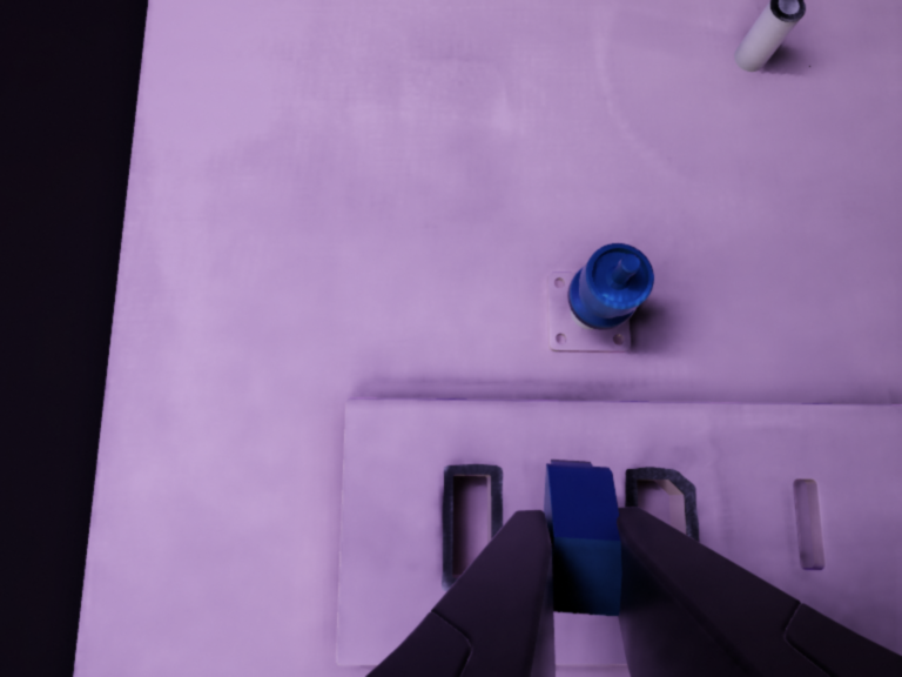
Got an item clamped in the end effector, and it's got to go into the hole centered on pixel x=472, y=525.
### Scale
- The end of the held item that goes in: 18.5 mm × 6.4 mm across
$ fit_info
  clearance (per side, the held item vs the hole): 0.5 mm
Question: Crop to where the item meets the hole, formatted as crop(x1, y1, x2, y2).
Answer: crop(380, 357, 700, 677)
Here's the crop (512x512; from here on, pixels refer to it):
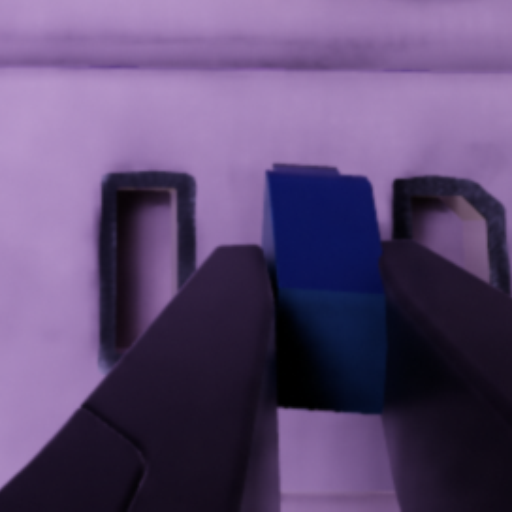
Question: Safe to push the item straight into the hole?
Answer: Not yet. Swing the item's back end 5.9° to the right and 16.1° toward the top of the picture, pivoting on its leading end. Twist it 2.5° anticlockwise, as seen from its back end. Move the item 13.8 mm to the left and 1.9 mm toward the bottom of the picture. Then push it straight in.
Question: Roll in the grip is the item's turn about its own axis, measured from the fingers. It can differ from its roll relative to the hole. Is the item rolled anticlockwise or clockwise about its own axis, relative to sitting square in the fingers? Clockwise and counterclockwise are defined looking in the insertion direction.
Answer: clockwise
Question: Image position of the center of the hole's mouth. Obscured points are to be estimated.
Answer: (147, 269)
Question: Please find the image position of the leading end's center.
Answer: (299, 255)
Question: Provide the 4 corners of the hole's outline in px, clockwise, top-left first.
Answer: (115, 186), (178, 186), (179, 355), (114, 355)
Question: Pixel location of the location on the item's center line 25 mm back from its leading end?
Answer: (329, 348)
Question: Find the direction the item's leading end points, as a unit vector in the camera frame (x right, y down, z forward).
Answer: [0.06, -0.06, 1.00]
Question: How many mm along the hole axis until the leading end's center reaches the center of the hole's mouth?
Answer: Can't tell exactly from nearly end-on: roughly 20 to 36 mm. A side view would settle it.
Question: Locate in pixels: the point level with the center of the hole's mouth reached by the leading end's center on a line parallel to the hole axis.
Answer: (261, 252)
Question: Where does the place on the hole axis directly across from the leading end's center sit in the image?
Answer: (163, 275)
